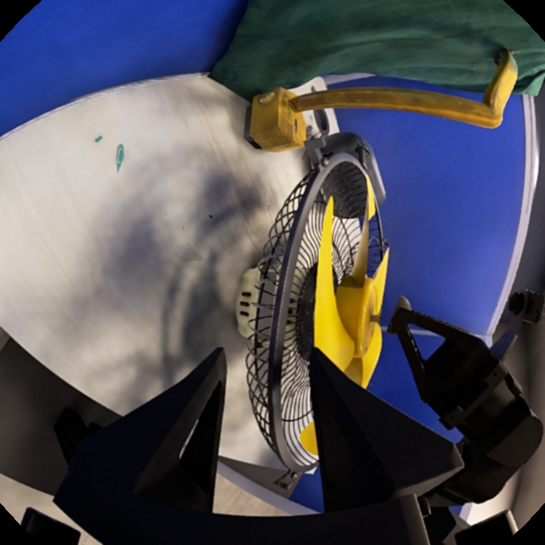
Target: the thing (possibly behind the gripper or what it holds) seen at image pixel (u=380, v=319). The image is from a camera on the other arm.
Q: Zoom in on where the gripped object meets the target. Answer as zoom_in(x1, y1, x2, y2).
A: zoom_in(340, 270, 440, 370)
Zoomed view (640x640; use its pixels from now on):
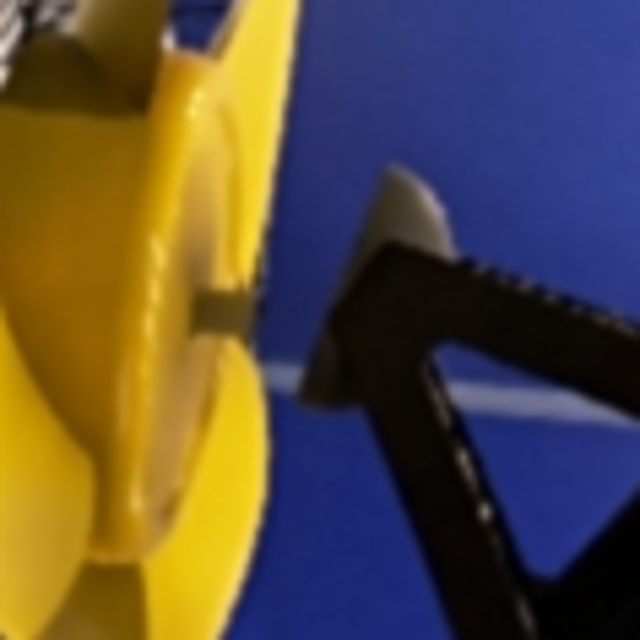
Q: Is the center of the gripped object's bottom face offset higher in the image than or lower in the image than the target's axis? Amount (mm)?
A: 6 mm higher
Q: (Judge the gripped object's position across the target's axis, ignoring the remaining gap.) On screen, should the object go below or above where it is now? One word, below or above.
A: below
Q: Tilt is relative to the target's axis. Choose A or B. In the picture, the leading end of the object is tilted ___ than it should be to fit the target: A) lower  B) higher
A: B
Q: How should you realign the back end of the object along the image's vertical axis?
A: Tilt it up
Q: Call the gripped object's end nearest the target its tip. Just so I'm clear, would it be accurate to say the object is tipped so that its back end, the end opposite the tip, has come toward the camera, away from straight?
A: No
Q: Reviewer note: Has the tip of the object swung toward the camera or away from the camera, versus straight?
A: The tip has swung 3° toward the camera.
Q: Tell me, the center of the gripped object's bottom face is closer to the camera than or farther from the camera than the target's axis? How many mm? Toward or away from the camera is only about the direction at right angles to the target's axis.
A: Unclear from this view: somewhere between 18 mm closer and 6 mm farther. A closer look or another angle would help.
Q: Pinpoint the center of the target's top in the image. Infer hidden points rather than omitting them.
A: [260, 317]
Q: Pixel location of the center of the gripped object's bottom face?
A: [343, 285]
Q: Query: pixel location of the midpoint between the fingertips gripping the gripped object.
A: [362, 269]
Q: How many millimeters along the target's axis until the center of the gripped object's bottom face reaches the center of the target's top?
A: 12 mm
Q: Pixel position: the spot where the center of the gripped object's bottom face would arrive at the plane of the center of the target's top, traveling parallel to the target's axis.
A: [266, 276]
